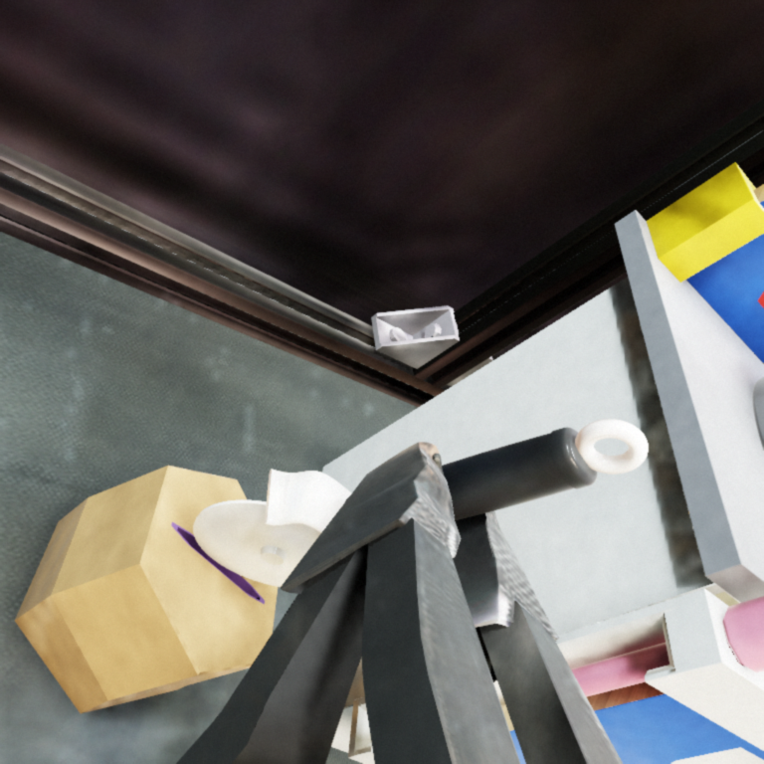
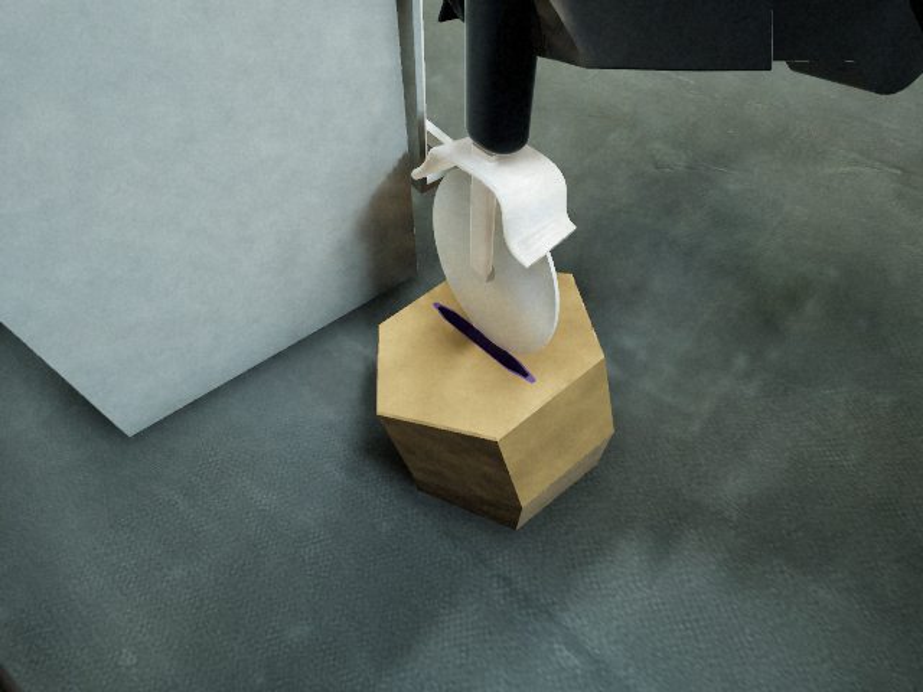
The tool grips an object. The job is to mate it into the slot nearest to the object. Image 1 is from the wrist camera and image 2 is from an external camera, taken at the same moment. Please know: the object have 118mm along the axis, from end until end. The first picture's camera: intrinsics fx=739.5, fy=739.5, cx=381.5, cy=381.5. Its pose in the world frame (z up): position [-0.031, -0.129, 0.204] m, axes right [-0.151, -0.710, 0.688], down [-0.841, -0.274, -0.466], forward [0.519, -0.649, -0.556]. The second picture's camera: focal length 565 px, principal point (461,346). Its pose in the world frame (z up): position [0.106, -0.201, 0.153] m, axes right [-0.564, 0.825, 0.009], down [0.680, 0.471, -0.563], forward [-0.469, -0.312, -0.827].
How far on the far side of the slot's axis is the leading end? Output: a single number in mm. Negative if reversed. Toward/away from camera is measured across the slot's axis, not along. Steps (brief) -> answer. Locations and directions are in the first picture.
The first picture: leading end at (220,563), slot at (220,565)
The second picture: leading end at (485,335), slot at (479,338)
Let g be the gap along the axis, d the offset away from the first picture's camera, and s the offset downward in the first picture
s ≈ -0.6 mm
In the first picture it looks 0.1 mm out along the axis: 0.82 g + 0.57 d = 0.1
In the second picture it looks 1.8 mm across the axis (right is positive): -0.91 d + 0.41 s = 1.8
Solving: g = 1.7 mm, d = -2.2 mm
Answer: -2.2
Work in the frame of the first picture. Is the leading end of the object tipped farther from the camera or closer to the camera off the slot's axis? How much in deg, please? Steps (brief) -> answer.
If it were straight, the object would be seen about 56° from end-on
It's seen about 41° from end-on
Its back end leans 56 - 41 = 15° closer to the camera, so its leading end points farther from the camera
Answer: 15° farther
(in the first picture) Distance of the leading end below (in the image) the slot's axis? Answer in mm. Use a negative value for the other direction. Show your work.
Leading end at (220,563), slot at (220,565)
Gap along the axis ≈ 1.7 mm
Pushed straight in, it lands at (215,564)
Its miss has a component of 2.2 px up in the image
Scale that way ≈ 3.76 px/mm
Offset = 2.2 / 3.76 = 0.6 mm
Answer: -0.6
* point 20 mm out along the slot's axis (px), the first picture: (282,544)
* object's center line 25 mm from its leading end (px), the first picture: (286,545)
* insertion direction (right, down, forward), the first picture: [-0.88, 0.35, 0.32]
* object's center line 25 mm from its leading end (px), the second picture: (490,250)
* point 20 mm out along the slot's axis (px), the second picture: (457,275)
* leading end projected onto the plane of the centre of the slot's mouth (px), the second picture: (487,339)
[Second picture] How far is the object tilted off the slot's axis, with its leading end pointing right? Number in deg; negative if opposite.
-15
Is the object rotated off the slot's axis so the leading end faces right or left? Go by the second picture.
left
